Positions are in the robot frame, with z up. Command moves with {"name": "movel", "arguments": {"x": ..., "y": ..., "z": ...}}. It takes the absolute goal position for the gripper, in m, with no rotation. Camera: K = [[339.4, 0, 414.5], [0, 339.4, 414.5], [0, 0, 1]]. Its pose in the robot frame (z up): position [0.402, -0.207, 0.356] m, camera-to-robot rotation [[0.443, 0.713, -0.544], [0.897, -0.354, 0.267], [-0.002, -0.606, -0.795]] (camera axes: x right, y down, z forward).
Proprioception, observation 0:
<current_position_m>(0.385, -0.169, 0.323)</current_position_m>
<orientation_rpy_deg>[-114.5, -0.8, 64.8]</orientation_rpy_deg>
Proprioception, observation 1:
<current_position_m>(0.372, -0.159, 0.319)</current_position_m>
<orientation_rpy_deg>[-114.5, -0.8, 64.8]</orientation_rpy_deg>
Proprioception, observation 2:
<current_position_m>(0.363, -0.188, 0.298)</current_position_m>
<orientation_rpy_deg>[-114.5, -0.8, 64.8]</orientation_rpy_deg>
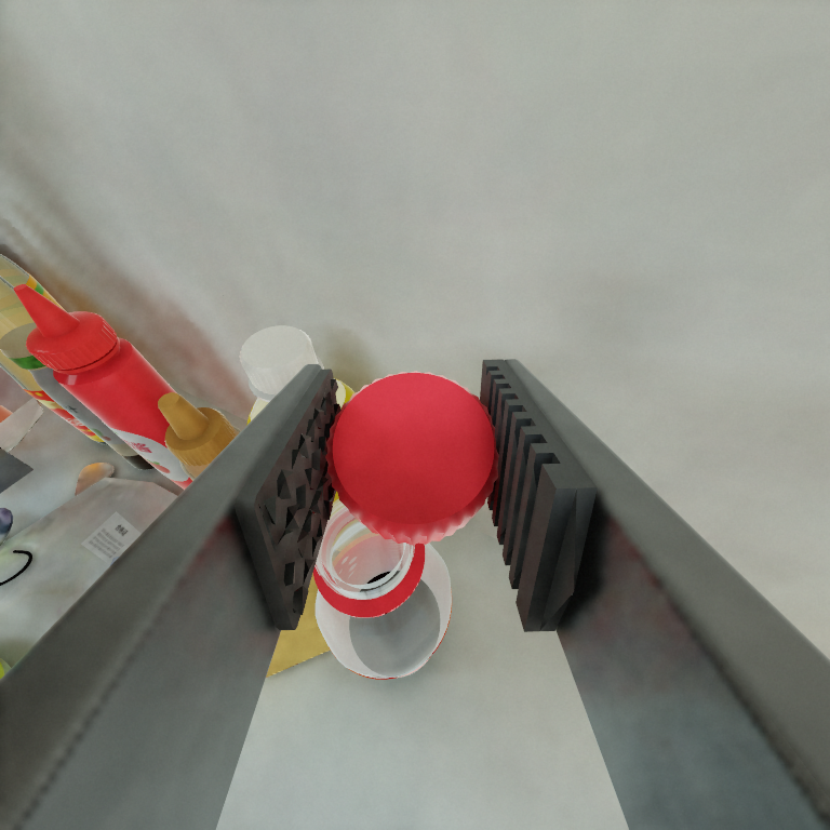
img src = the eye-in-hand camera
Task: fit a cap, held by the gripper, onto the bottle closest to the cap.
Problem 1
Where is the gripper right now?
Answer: (0.363, -0.188, 0.298)

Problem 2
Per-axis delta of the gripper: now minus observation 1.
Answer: (-0.009, -0.029, -0.021)

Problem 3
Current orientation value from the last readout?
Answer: [-114.5, -0.8, 64.8]
